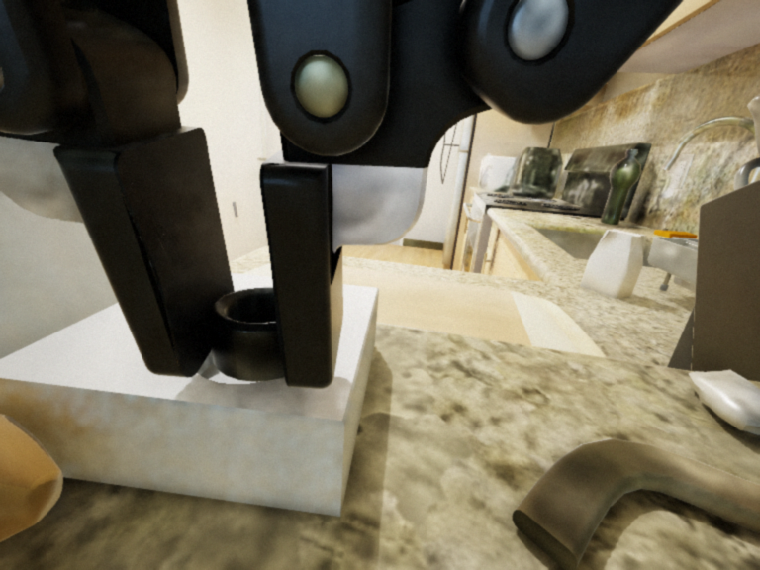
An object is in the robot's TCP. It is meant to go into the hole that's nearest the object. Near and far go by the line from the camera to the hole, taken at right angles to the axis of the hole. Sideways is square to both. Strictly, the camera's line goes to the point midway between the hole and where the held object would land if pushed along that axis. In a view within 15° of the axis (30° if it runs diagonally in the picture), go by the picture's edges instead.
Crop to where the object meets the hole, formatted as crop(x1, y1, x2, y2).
crop(130, 280, 410, 560)
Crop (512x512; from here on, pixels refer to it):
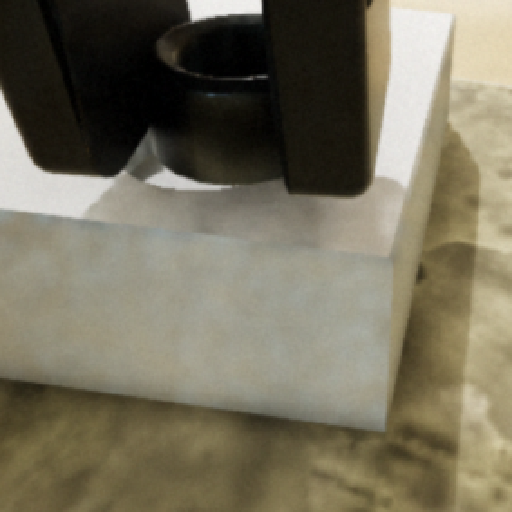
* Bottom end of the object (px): (249, 134)
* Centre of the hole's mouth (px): (222, 129)
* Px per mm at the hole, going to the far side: 4.2
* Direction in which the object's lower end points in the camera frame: [-0.08, 0.93, 0.36]
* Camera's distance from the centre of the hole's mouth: 8.3 cm
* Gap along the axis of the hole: 3.3 mm
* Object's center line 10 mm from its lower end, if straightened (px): (245, 56)
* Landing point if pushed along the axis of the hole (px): (251, 158)
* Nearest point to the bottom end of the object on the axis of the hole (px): (221, 107)
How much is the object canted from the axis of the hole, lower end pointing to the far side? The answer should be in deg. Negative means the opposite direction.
0
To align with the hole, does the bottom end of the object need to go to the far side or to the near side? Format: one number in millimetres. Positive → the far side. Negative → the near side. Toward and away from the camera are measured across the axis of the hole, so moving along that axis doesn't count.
+7.0
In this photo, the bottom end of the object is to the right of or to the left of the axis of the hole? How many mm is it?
Right, 3.0 mm
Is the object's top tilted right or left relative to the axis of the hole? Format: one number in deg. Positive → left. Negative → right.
0
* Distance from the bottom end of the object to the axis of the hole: 7.6 mm
